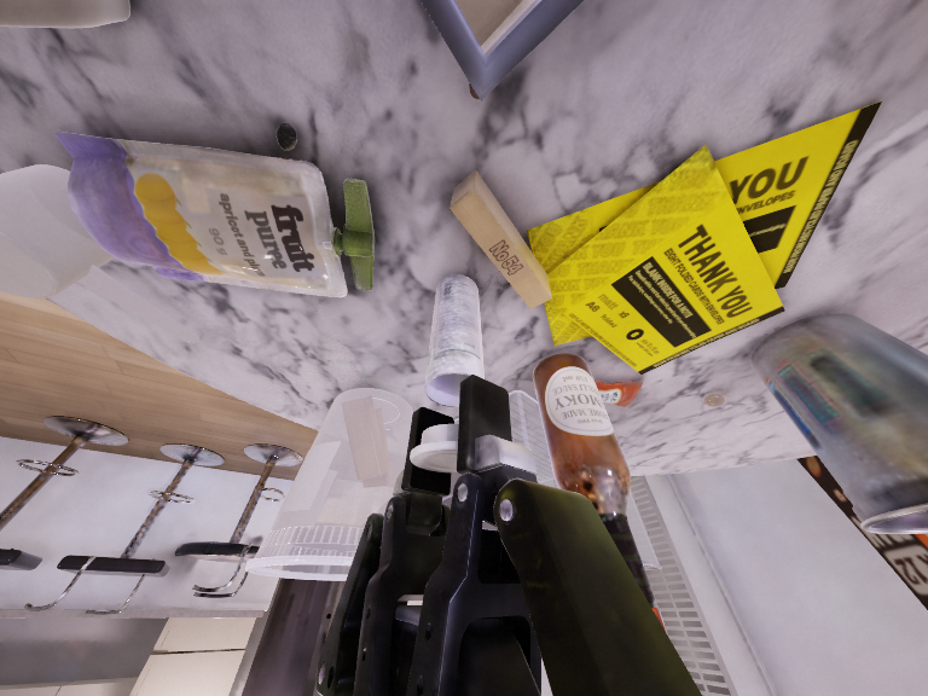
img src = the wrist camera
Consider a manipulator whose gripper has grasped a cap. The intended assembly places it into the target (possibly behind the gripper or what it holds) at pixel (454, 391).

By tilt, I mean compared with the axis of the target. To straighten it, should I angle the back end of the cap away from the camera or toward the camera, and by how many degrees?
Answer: Toward the camera, 6 degrees
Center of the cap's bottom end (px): [453, 436]
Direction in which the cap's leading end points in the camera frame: [0.01, -0.80, 0.61]
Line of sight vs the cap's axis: 70°
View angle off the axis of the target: 55°
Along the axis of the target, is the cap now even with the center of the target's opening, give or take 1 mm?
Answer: No
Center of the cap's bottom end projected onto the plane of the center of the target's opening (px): [455, 390]
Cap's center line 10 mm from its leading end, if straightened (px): [453, 459]
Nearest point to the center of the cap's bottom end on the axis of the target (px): [453, 436]
